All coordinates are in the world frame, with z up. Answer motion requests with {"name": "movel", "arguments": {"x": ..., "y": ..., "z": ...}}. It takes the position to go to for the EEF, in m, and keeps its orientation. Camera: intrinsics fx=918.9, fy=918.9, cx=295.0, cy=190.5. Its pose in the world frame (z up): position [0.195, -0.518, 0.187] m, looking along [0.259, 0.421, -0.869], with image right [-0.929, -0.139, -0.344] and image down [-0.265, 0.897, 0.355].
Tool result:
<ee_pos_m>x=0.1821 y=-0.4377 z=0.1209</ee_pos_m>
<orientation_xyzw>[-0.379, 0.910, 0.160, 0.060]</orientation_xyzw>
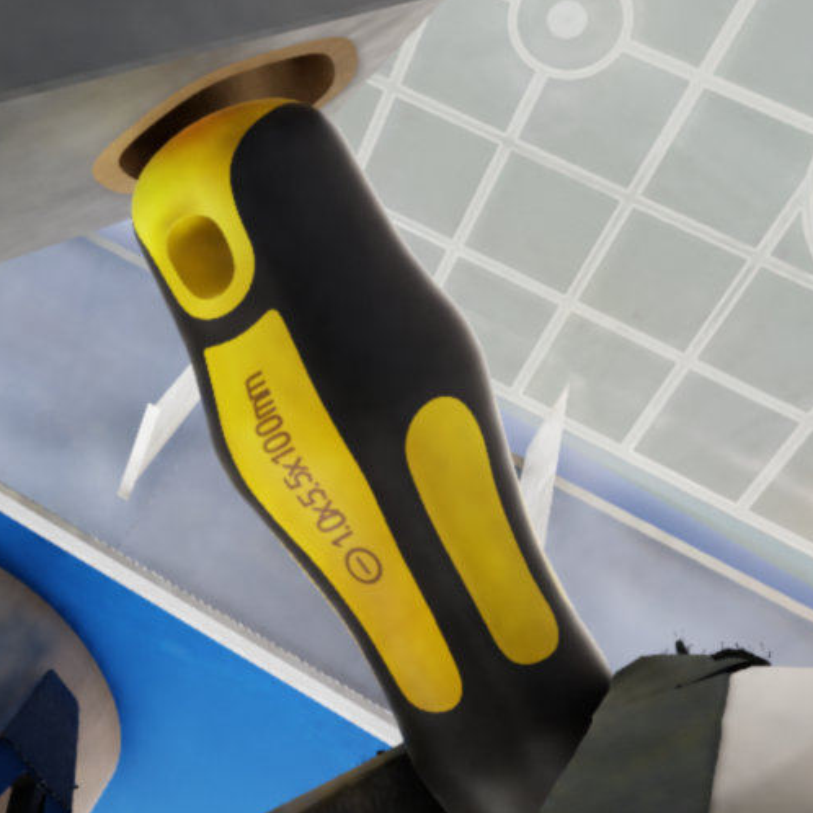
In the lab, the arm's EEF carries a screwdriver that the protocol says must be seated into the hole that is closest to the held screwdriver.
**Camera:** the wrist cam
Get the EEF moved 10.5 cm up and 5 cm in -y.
{"name": "movel", "arguments": {"x": 0.1821, "y": -0.4877, "z": 0.2259}}
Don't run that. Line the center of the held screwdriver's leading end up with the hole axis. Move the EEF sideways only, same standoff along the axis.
{"name": "movel", "arguments": {"x": 0.1813, "y": -0.4361, "z": 0.1161}}
